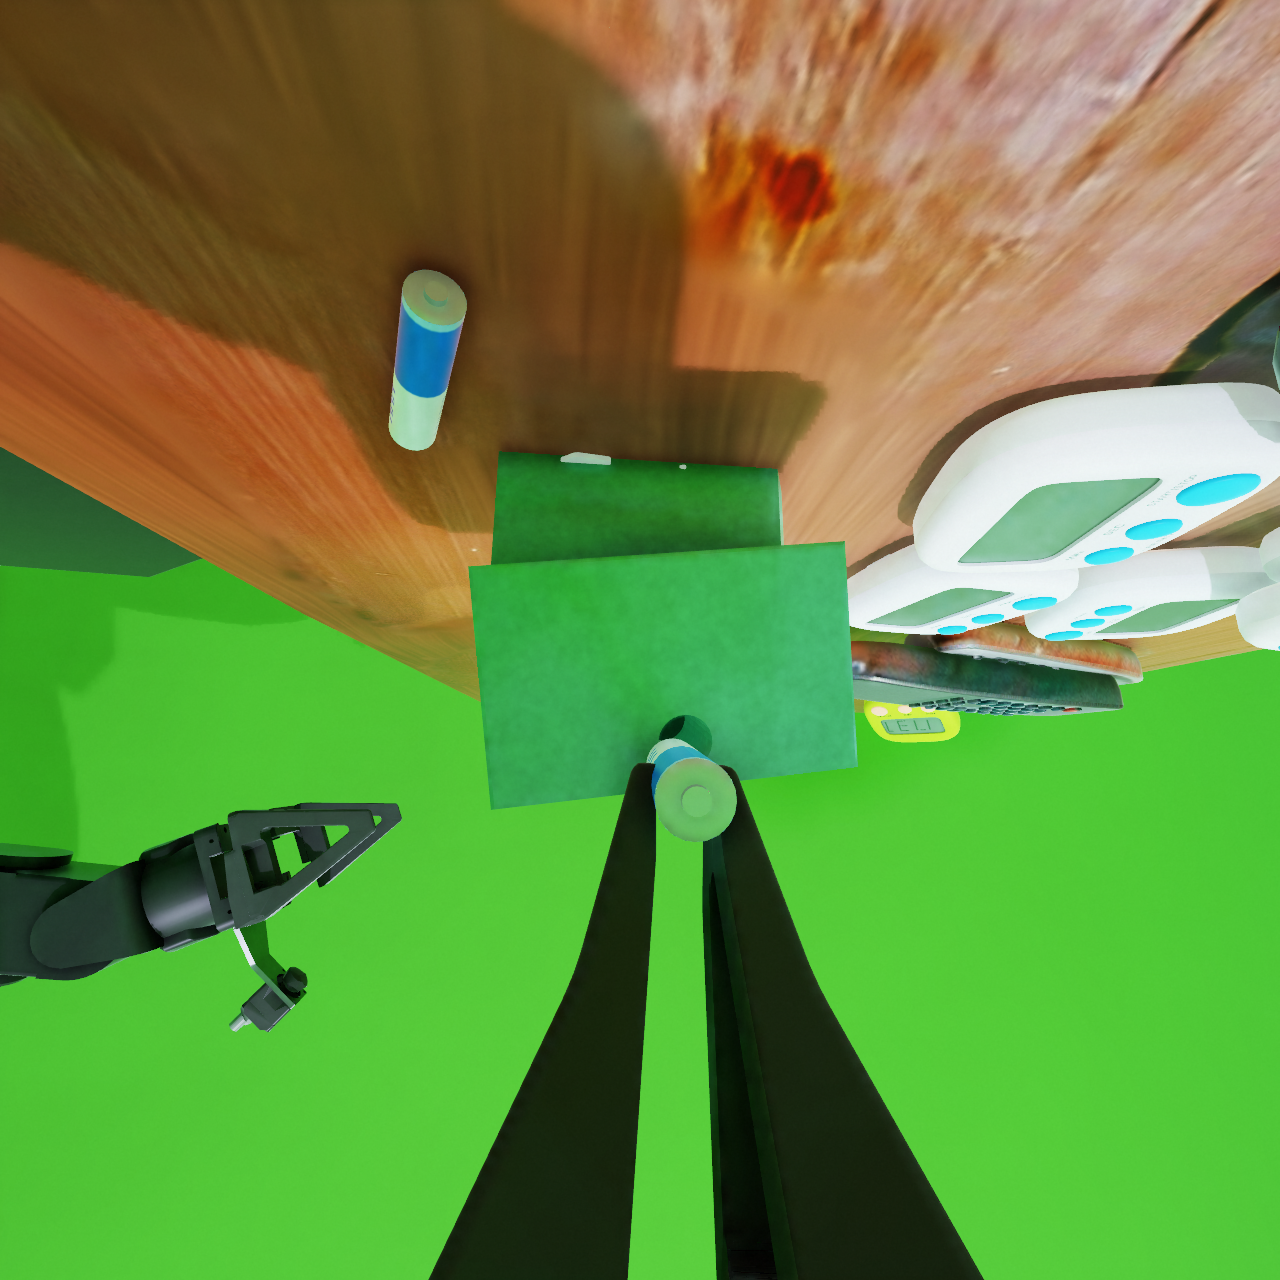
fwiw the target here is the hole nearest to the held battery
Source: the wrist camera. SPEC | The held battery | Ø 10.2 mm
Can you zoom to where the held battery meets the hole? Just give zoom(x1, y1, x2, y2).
zoom(560, 670, 790, 900)
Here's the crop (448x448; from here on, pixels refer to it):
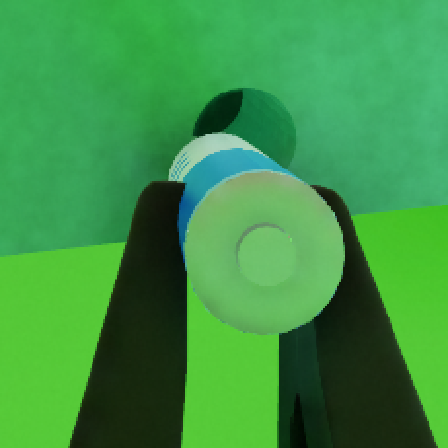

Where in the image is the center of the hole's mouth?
x=244, y=140

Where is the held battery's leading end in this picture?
x=218, y=184

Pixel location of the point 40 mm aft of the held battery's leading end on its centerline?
x=258, y=243

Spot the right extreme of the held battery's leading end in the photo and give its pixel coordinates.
x=269, y=183

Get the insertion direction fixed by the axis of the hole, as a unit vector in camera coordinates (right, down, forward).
[-0.13, -0.05, 0.99]

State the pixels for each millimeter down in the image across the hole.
9.6

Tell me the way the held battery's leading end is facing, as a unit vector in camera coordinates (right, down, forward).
[-0.01, 0.10, 0.99]

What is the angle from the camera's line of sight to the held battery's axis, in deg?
7 degrees

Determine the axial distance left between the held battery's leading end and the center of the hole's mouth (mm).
1.8 mm

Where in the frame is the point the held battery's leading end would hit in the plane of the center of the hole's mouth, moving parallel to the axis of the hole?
x=215, y=180

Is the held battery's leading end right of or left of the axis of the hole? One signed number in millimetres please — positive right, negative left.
-3.0

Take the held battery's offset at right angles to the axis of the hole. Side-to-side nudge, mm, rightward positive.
3.0 mm

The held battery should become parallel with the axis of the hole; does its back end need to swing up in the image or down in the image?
down

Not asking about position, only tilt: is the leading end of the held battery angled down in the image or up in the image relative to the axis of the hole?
down

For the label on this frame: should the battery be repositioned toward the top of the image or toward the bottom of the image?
Top

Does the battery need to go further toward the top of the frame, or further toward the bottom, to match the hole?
Further toward the top

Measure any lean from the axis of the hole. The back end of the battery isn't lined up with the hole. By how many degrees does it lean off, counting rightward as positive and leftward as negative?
-7°

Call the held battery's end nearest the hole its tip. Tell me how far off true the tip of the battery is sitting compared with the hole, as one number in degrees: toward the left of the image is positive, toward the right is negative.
-7°
